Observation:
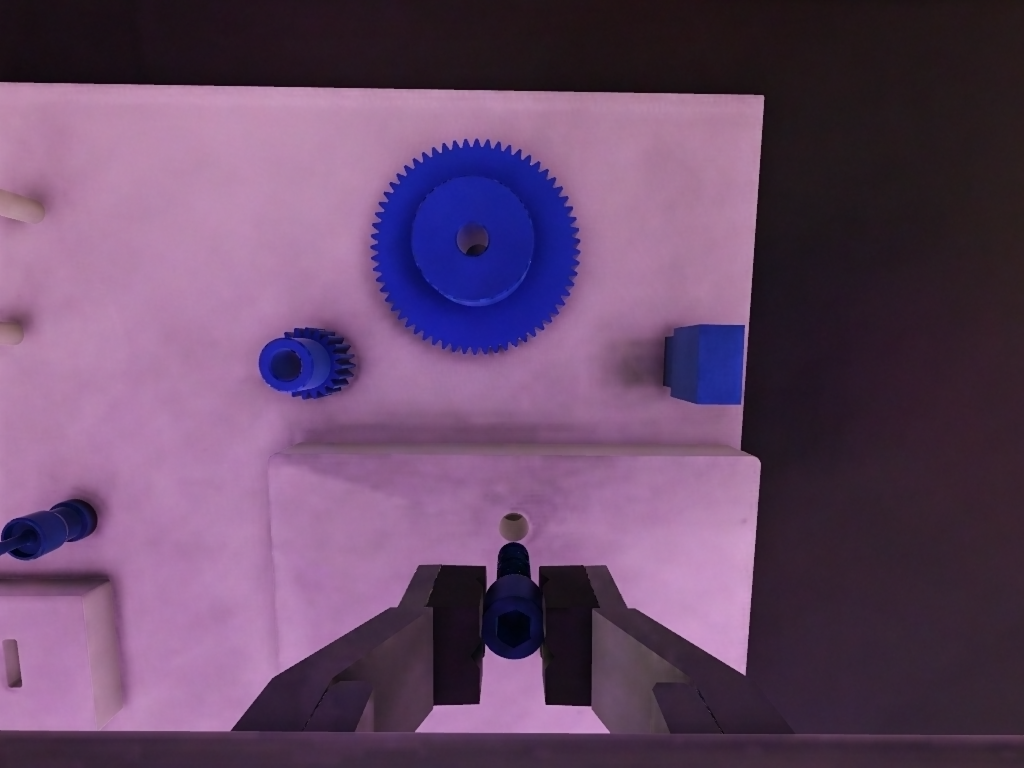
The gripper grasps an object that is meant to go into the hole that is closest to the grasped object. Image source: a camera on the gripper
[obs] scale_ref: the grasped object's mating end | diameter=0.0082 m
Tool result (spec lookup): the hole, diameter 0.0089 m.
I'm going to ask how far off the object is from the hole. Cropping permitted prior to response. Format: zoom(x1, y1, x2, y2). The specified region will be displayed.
zoom(430, 460, 620, 650)
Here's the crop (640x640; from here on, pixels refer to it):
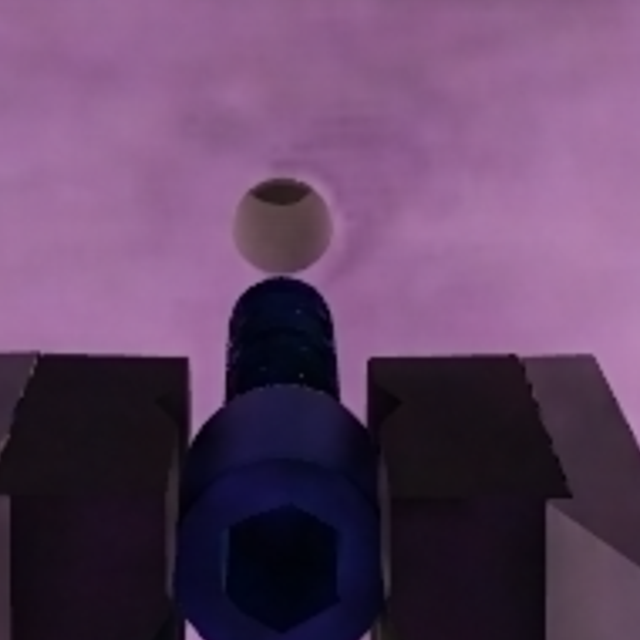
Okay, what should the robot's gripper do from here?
Tilt the object's tail end 3.1° to the far side, pivoting on its leading end. Then push it straight in.
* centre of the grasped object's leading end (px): (280, 324)
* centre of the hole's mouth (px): (282, 226)
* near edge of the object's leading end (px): (279, 272)
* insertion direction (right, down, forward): [-0.01, -0.09, 1.00]
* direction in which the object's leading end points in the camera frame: [0.01, -0.04, 1.00]
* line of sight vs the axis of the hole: 26.6°
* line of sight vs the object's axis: 27.3°
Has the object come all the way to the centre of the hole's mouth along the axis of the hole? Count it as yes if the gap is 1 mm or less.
no
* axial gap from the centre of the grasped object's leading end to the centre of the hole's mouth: 16.3 mm
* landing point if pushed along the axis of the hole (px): (278, 225)
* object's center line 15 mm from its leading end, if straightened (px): (284, 449)
